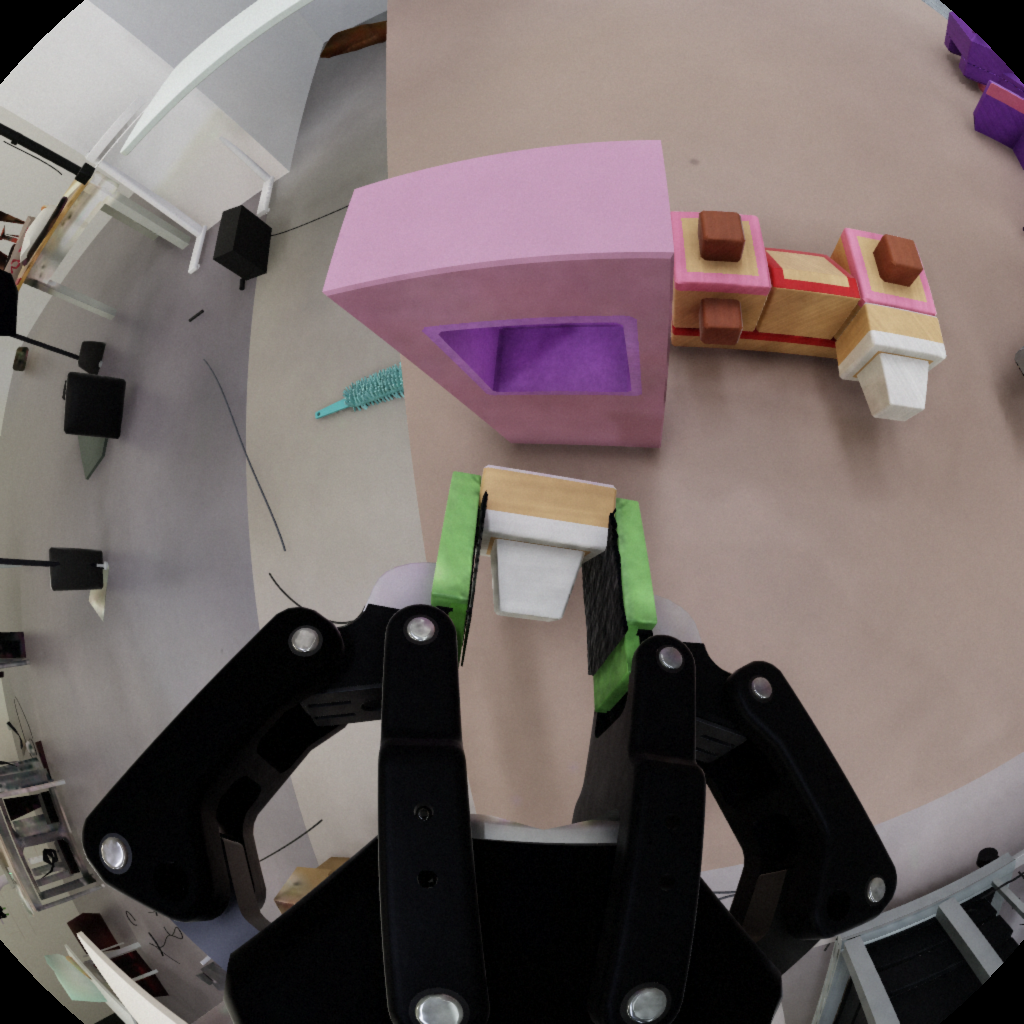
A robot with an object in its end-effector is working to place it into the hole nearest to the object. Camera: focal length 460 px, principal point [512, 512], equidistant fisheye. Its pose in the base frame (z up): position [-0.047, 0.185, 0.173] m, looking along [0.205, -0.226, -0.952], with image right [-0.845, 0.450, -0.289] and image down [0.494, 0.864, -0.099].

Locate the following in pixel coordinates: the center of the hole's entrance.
[545, 363]

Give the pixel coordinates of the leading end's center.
[541, 493]

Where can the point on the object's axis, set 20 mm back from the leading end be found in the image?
[532, 569]

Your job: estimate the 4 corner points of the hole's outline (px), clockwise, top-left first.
[435, 332], [622, 322], [631, 392], [494, 392]

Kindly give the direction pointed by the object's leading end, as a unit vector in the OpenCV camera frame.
[0.13, -0.95, 0.27]

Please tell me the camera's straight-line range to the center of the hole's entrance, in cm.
10.6 cm

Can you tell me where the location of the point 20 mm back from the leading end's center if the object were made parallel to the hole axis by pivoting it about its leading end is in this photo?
[535, 570]

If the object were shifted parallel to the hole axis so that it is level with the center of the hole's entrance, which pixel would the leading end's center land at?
[549, 394]

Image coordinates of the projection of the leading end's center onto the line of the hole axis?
[536, 481]

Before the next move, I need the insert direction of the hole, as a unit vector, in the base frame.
[-0.55, -0.84, 0.00]

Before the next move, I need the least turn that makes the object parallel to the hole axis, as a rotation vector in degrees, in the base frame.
[-10, 6, -1]

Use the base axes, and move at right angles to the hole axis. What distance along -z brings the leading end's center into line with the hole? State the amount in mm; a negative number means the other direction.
-21.2

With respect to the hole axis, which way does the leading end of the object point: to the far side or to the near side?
Far side

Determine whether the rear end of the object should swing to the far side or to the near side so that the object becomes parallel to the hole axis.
Far side

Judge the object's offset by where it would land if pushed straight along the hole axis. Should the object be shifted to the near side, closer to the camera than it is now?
Yes

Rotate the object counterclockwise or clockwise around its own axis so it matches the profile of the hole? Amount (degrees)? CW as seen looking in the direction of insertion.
Counterclockwise, 21.2°

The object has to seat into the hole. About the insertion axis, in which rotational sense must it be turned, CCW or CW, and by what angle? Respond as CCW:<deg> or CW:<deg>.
CCW:21.2

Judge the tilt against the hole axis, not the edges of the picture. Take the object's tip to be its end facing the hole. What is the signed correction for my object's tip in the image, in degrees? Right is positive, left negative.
-2.2°

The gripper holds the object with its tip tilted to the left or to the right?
The tip is tilted to the right.

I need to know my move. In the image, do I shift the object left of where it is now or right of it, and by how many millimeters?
Left of it, 1.4 mm

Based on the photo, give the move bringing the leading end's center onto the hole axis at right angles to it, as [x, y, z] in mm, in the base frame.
[-3.2, 2.1, 21.2]
